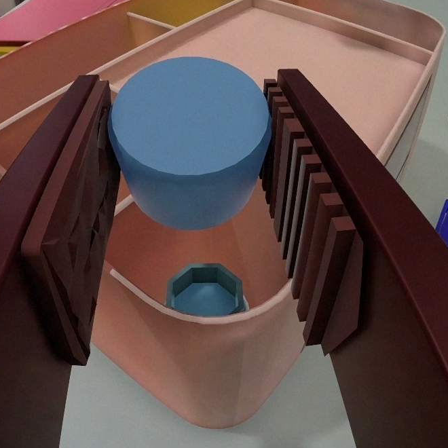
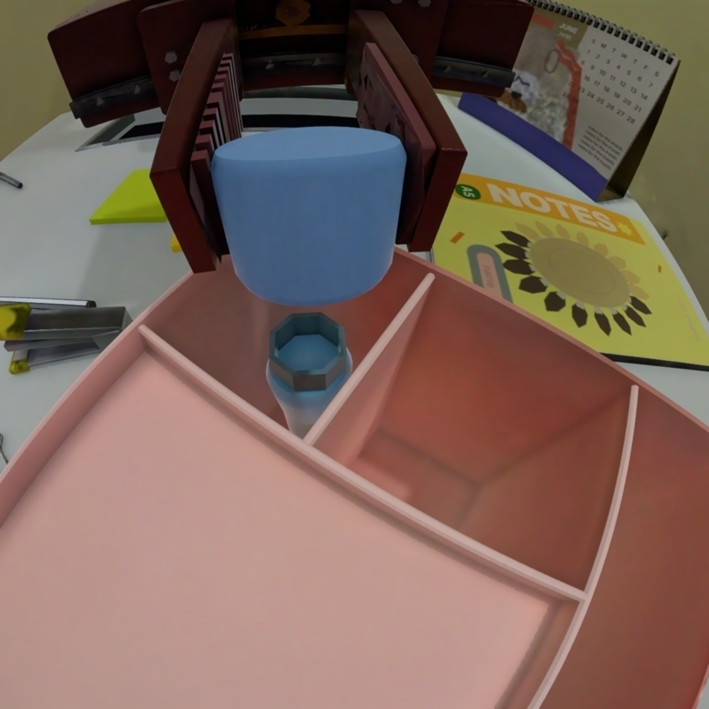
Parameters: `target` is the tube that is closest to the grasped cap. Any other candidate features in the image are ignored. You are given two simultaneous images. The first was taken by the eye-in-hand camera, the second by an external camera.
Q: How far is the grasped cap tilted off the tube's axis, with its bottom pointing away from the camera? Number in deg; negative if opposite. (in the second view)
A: -13
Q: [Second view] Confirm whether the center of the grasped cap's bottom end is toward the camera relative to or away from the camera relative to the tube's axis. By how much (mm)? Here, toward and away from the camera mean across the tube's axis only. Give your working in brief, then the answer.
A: The second view: bottom at (313, 264), tube at (307, 341)
The first view: bottom at (191, 176), tube at (204, 294)
Let g be the gap along the axis, d the offset away from the second view's camera, and s the offset to the right in the second view
s ≈ 2.1 mm
In the second view it looks 12.8 mm out along the axis: 0.57 g + 0.82 d - 0.02 s = 12.8
In the first view it looks 23.8 mm out along the axis: 0.49 g - 0.87 d + 0.02 s = 23.8
Solving: g = 34.1 mm, d = -8.1 mm
Final answer: Toward, 8.1 mm
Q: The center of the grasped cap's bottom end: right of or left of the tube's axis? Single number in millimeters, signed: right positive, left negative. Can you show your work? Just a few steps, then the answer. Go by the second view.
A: Bottom at (313, 264), tube at (307, 341)
Gap along the axis ≈ 33.9 mm
Pushed straight on, it lands at (317, 368)
Its miss has a component of 8.5 px right
Scale that way ≈ 4.04 px/mm
Offset = 8.5 / 4.04 = 2.1 mm
Final answer: 2.1
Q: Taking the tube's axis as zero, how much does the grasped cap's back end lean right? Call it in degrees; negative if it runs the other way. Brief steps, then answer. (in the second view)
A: Bottom at (313, 264)
20 mm back along its center line: (307, 145)
If it were straight, that would be at (311, 155)
The difference has a component of 3.8 px left
At about 7.36 px/mm, that's 3.8 / 7.36 = 0.5 mm
Its back end leans asin(0.5 / 20) = 1° that way, so its bottom points right
Final answer: -1
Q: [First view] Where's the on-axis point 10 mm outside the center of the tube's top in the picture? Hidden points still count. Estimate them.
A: (204, 273)
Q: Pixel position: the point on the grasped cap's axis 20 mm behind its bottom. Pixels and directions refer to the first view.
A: (189, 112)
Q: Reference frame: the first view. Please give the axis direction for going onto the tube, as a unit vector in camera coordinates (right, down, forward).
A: [0.01, 0.78, 0.62]
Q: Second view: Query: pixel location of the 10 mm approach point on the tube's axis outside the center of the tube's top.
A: (305, 317)
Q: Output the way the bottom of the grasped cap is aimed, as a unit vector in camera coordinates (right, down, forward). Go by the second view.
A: [-0.01, 0.72, 0.69]
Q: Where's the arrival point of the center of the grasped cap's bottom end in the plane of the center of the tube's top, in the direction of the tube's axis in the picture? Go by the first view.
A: (196, 267)
